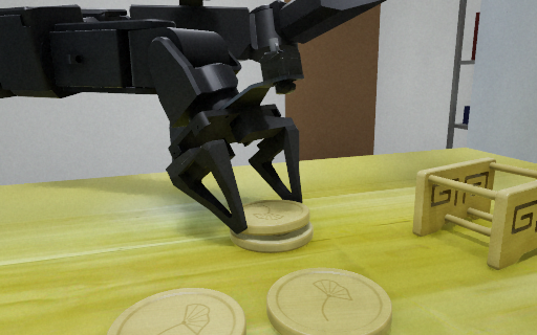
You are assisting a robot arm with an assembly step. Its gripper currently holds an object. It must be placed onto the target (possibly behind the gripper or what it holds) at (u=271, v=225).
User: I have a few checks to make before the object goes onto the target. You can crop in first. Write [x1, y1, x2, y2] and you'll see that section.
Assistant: [190, 110, 370, 290]
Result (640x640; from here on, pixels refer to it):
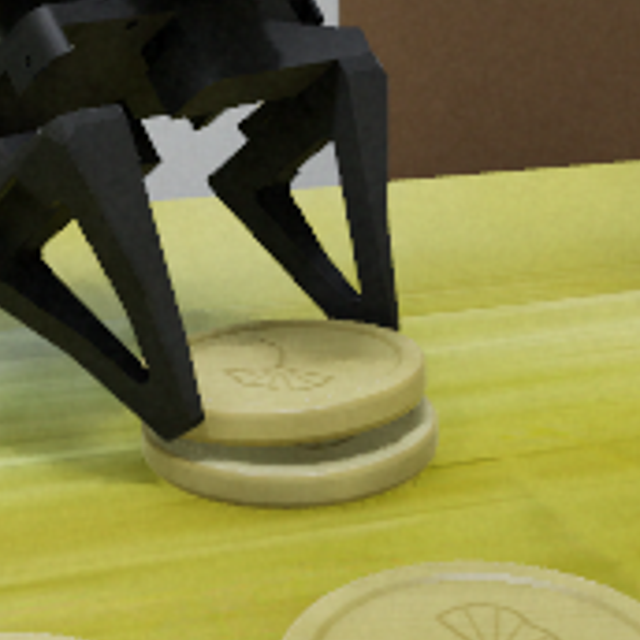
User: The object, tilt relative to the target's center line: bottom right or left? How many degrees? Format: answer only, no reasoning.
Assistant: 2 degrees right
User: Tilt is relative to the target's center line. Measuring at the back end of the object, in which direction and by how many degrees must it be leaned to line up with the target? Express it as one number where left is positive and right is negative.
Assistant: -2°
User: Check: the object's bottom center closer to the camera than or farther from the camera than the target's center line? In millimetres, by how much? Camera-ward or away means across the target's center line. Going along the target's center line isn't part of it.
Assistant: Unclear from this view: somewhere between 2 mm farther and 12 mm farther. I'd look again from closer, or from another side.
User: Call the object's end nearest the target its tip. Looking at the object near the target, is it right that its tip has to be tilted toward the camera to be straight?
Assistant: No
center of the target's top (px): (289, 411)
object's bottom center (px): (280, 393)
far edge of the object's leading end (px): (280, 348)
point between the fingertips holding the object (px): (292, 384)
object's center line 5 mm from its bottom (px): (279, 375)
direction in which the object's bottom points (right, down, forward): [0.06, 0.98, 0.20]
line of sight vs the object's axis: 70 degrees
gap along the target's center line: 3 mm
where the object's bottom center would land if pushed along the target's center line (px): (280, 404)
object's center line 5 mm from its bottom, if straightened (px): (280, 375)
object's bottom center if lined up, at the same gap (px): (289, 400)
